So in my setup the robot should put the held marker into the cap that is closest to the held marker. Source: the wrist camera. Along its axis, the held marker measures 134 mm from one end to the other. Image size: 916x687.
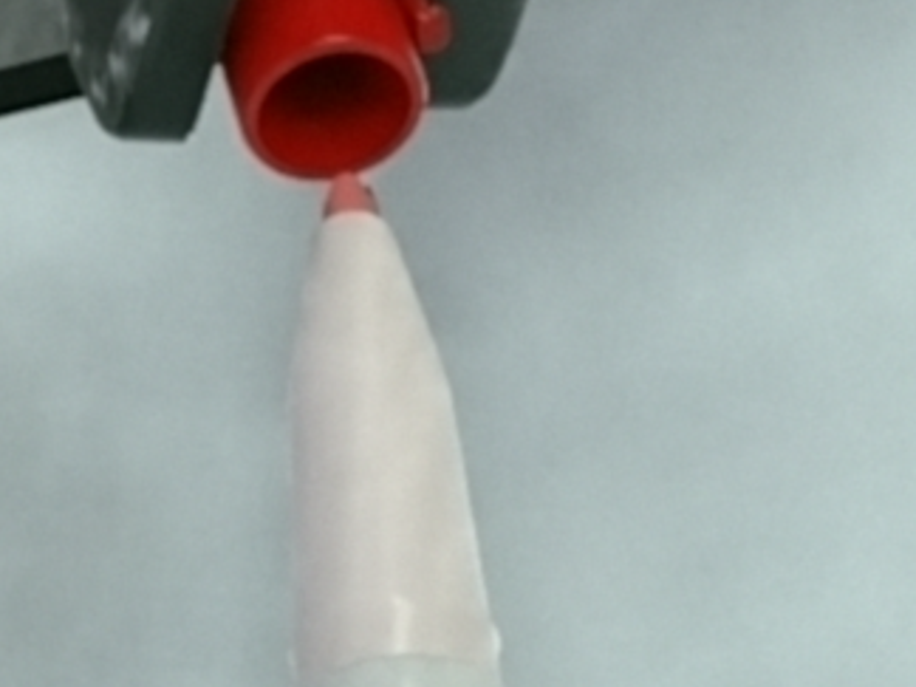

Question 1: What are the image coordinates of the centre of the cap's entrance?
(334, 113)
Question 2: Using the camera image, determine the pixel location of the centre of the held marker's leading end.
(347, 179)
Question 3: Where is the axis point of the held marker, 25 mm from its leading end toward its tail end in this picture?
(387, 568)
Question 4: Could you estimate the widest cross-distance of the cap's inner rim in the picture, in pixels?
160 px
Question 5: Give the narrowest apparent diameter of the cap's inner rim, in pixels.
116 px
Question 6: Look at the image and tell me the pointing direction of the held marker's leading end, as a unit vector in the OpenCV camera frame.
[-0.02, -0.64, 0.77]
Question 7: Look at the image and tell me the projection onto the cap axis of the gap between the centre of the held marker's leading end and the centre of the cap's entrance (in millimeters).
3 mm
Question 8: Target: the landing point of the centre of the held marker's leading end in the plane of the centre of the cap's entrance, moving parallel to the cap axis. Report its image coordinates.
(334, 138)
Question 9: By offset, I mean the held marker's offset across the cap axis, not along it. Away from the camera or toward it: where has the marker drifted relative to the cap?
Away from it
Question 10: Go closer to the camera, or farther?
Closer.
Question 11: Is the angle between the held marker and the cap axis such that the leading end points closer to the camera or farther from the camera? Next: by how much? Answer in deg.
Closer, 1 deg
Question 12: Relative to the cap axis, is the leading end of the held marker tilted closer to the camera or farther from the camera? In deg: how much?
Closer, 1 deg
